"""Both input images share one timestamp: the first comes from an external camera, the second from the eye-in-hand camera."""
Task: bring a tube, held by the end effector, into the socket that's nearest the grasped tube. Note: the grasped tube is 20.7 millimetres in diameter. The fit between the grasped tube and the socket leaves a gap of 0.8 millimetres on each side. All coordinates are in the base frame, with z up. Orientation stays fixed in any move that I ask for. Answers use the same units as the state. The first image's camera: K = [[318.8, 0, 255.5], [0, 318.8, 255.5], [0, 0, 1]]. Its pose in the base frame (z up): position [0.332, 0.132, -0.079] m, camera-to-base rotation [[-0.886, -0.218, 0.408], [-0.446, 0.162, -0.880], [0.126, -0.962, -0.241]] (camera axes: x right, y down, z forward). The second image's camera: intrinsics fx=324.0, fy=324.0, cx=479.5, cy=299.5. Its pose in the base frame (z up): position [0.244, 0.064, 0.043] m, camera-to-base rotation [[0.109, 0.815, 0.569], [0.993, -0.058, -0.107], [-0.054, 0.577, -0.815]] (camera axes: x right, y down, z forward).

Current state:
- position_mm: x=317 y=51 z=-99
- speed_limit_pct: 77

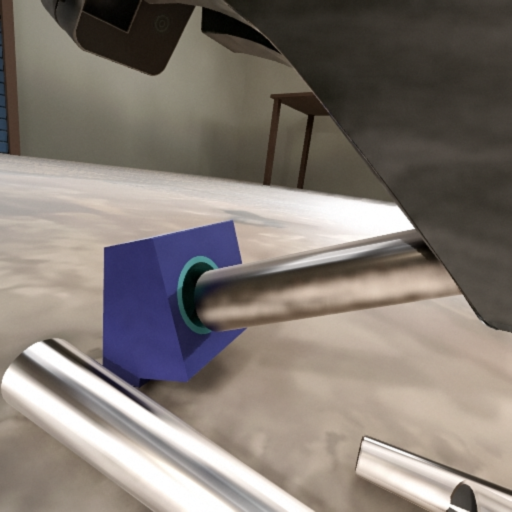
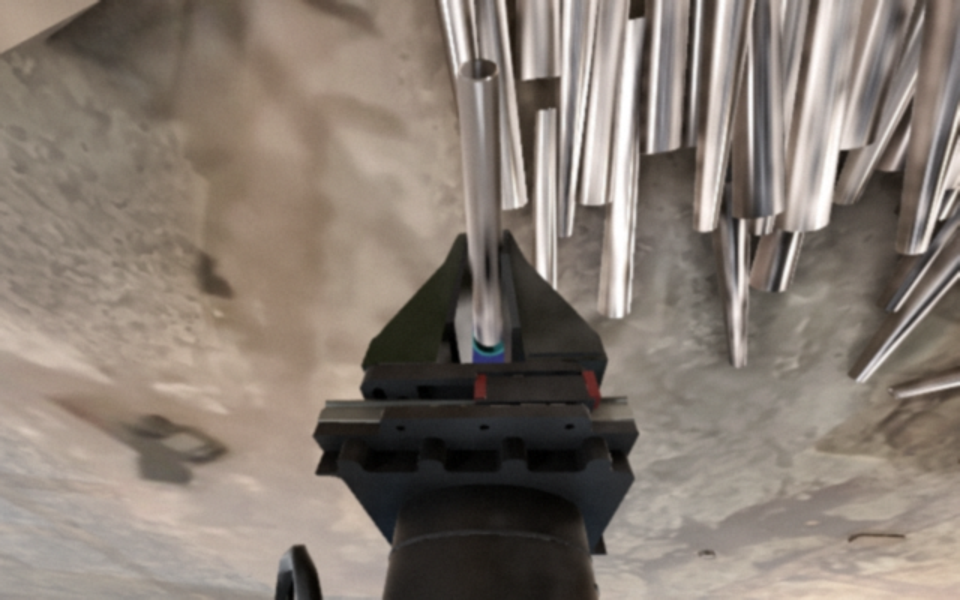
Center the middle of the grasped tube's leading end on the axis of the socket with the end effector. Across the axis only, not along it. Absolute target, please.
x=318 y=51 z=-97

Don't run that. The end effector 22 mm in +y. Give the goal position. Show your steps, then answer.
Now at x=317 y=51 z=-99
Move by x=0 y=22 z=0
x: 317 + 0 = 317
y: 51 + 22 = 73
z: -99 + 0 = -99
So: x=317 y=73 z=-99
